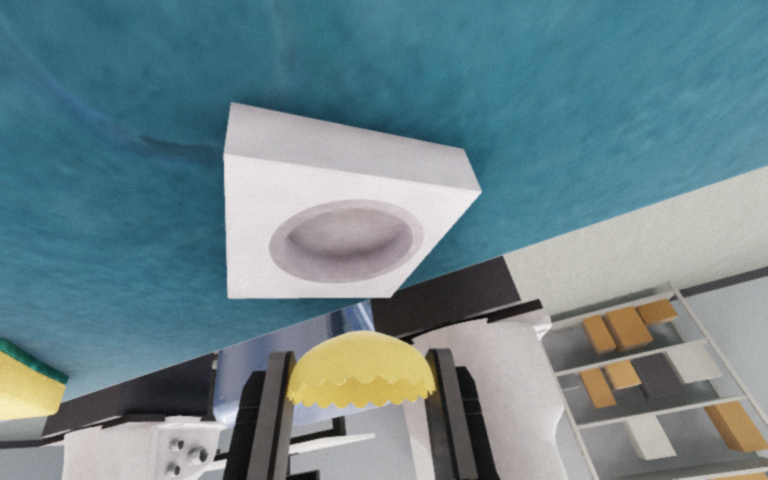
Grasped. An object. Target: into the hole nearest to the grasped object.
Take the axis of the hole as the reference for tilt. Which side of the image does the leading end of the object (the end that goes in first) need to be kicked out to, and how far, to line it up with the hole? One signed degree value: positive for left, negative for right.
6°
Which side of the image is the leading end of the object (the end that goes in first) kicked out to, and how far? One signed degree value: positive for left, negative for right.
-6°
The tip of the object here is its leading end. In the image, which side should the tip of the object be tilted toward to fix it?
Left
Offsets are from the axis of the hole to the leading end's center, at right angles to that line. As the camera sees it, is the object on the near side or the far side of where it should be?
the far side
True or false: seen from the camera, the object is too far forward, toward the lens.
False
